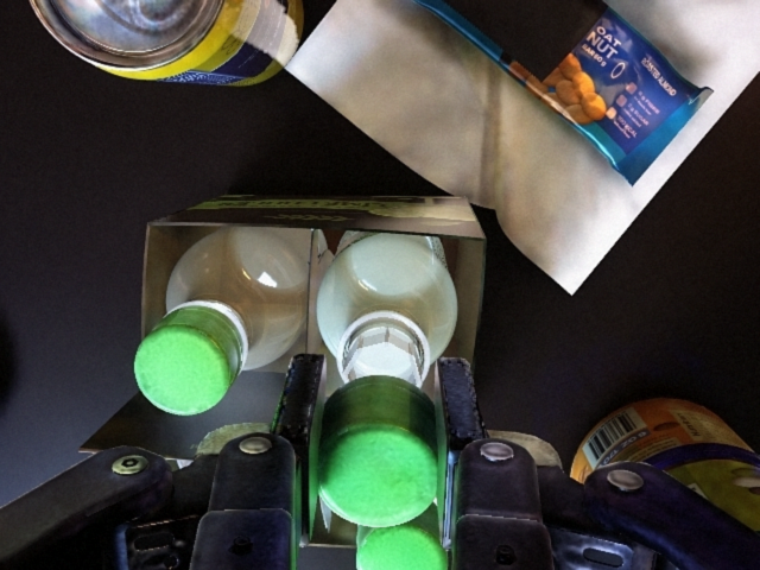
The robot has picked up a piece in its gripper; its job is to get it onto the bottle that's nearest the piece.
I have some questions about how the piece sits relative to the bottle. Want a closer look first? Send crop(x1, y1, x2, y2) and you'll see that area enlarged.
crop(190, 260, 490, 560)
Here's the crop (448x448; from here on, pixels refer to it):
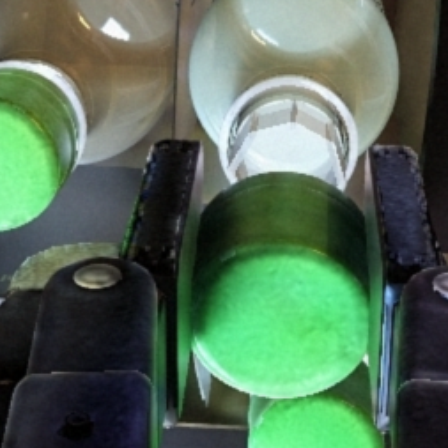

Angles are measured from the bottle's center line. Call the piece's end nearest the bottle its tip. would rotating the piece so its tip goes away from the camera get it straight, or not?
yes

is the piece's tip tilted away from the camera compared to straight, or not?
no

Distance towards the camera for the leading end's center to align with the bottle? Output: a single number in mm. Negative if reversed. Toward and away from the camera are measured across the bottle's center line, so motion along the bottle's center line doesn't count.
-3

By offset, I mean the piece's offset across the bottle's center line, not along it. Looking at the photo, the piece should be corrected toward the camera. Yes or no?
No
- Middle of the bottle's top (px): (286, 178)
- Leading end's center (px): (282, 250)
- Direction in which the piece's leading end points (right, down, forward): [0.02, -0.37, 0.93]
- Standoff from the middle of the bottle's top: 37 mm
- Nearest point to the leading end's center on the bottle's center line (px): (279, 267)
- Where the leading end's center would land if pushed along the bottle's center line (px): (288, 163)
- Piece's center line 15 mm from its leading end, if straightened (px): (279, 297)
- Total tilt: 9°
